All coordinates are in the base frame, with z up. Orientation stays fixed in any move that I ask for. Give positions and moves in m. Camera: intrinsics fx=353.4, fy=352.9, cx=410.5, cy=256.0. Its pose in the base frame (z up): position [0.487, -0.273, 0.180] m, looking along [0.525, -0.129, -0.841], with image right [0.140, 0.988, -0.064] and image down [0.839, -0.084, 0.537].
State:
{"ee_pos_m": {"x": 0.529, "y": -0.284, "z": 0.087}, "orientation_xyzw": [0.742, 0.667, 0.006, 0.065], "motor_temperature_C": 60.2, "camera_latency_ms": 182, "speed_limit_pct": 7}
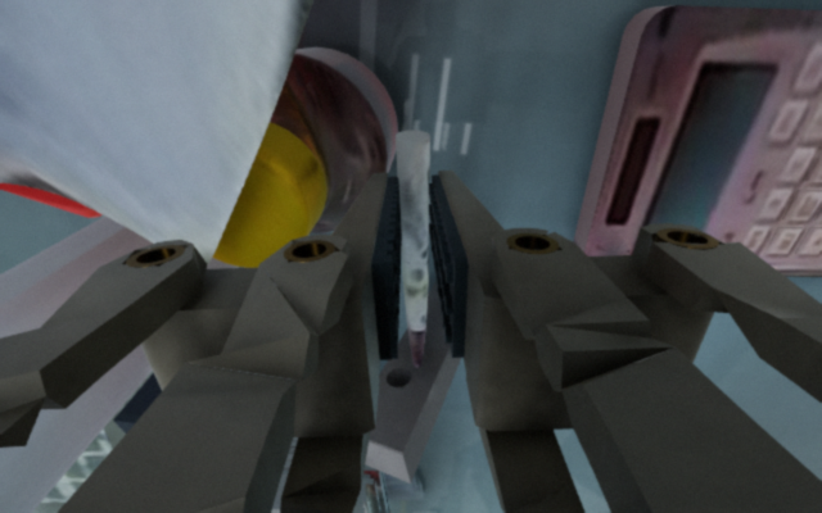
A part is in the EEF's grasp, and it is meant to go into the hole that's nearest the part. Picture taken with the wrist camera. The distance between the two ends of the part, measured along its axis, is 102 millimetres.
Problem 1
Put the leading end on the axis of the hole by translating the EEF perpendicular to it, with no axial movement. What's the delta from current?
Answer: {"x": 0.000, "y": -0.008, "z": 0.004}
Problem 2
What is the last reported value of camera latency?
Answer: 182 ms
